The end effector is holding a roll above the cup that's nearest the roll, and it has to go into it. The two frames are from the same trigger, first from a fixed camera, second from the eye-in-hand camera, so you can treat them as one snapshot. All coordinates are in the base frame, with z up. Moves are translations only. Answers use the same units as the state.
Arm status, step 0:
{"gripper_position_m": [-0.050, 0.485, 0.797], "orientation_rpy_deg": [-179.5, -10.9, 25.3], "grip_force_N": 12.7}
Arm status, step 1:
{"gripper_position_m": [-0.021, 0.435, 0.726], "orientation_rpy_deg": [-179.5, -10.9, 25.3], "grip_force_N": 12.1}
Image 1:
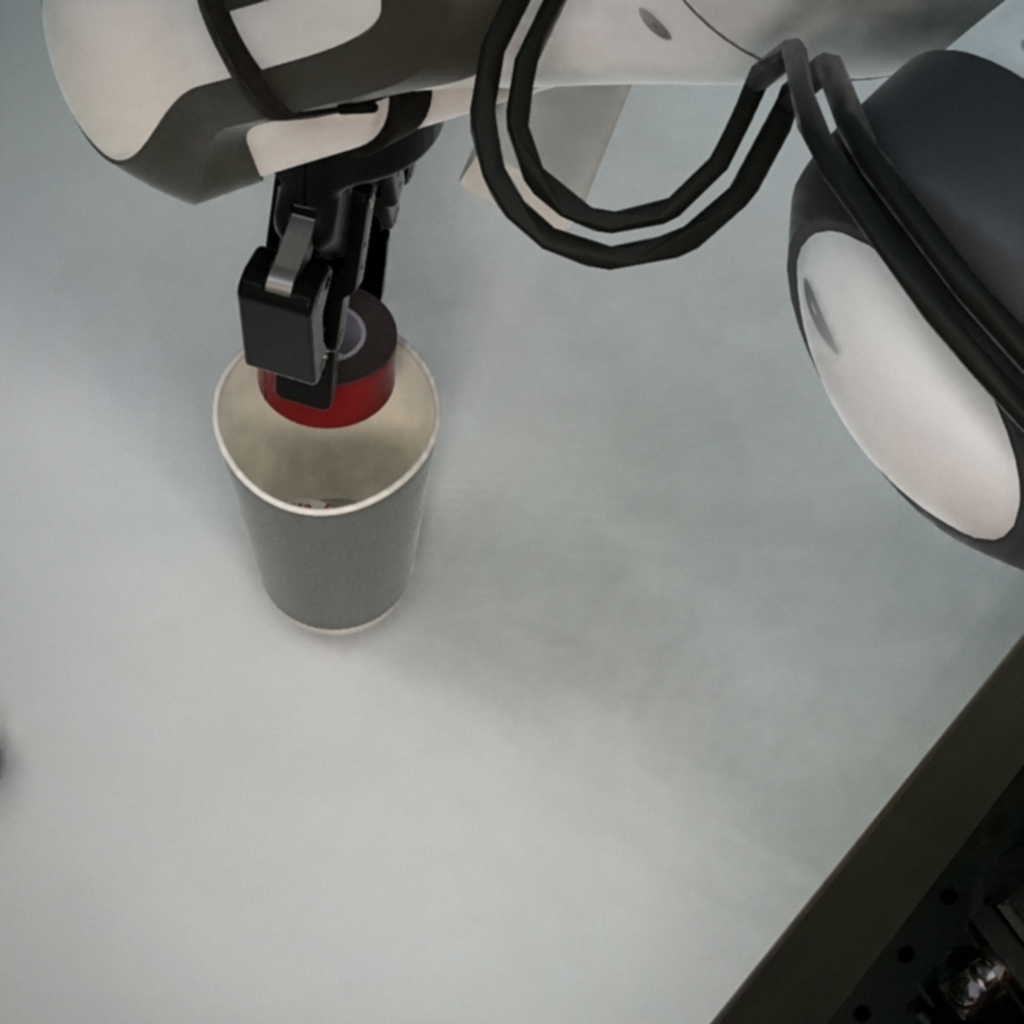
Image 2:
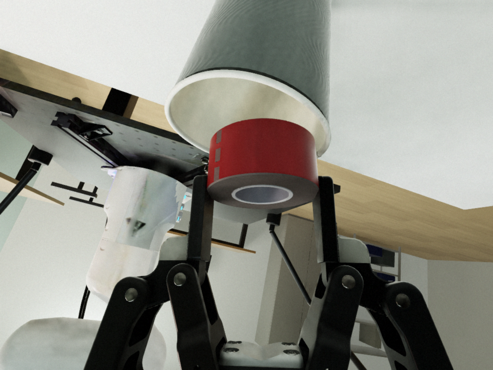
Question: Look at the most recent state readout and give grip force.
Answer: 12.1 N
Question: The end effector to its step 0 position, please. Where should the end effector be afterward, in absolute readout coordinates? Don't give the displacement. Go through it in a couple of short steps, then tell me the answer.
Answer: Now at [-0.021, 0.435, 0.726]
Move by [-0.029, 0.050, 0.071]
x: -0.021 - 0.029 = -0.050
y: 0.435 + 0.050 = 0.485
z: 0.726 + 0.071 = 0.797
Answer: [-0.050, 0.485, 0.797]
